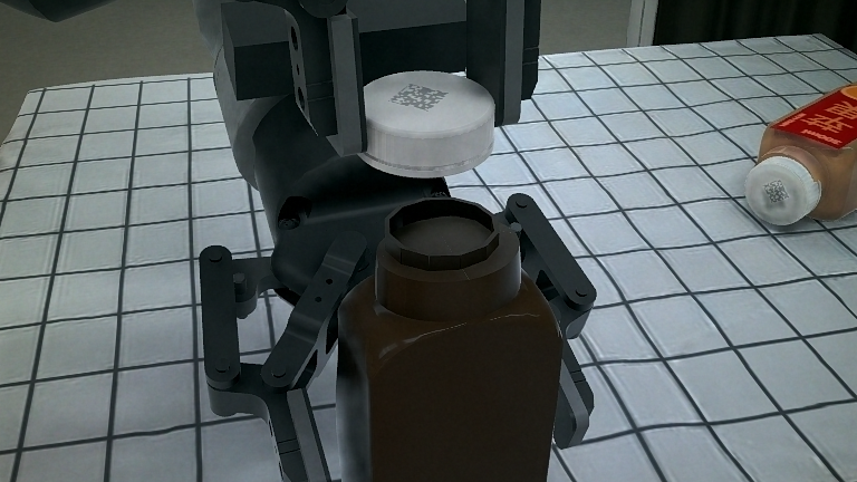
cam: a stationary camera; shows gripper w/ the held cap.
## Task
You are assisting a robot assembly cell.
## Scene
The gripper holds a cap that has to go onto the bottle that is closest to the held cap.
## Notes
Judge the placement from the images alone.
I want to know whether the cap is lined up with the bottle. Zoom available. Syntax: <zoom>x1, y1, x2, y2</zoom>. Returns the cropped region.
<zoom>250, 90, 520, 360</zoom>
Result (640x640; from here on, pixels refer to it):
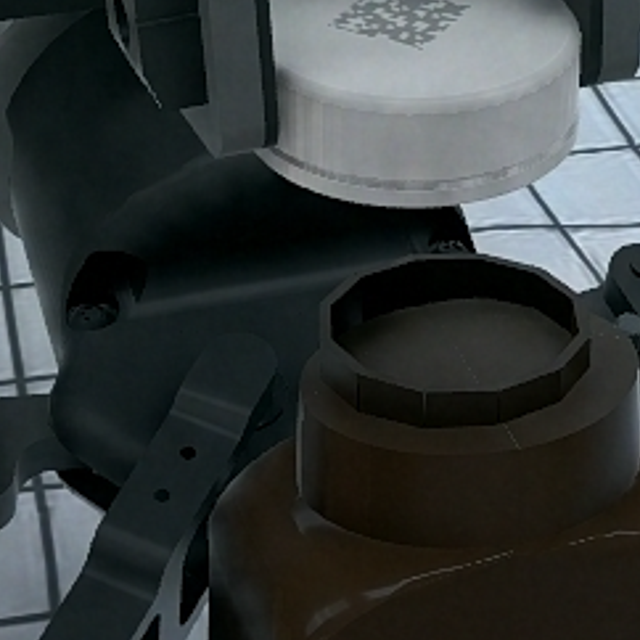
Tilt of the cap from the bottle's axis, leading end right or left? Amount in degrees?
1° left
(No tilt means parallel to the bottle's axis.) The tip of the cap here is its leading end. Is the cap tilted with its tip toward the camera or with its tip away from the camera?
It's tilted 4° with its tip away from the camera.
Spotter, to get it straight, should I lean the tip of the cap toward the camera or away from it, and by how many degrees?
Toward the camera, 4°
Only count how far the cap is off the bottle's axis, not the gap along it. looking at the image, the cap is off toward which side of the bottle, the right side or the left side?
the left side
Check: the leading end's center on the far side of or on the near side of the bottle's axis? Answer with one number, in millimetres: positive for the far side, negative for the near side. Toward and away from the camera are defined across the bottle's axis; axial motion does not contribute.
6
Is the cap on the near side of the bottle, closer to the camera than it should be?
No
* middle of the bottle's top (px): (453, 318)
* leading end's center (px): (412, 121)
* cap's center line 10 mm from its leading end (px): (412, 44)
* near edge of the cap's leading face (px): (410, 209)
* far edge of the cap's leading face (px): (413, 44)
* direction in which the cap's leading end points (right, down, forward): [-0.01, 0.81, 0.58]
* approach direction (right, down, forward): [0.00, 0.85, 0.53]
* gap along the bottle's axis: 23 mm
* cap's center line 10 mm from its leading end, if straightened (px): (411, 42)
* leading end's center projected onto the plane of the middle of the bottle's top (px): (413, 294)
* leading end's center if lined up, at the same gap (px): (454, 143)
